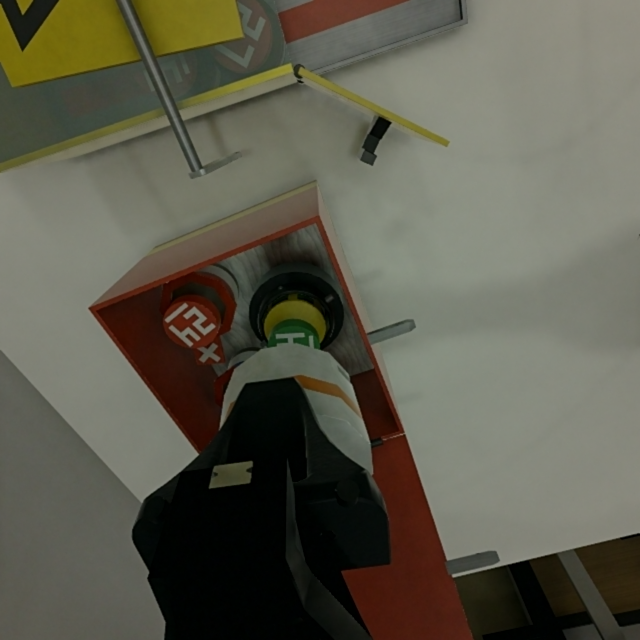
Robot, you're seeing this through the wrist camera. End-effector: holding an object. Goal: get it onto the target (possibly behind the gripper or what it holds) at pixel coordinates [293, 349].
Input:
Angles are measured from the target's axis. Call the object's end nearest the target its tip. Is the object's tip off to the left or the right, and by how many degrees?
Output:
The left, 6°
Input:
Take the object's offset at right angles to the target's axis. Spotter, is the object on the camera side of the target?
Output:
Yes
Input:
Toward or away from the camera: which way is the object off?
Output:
Toward the camera
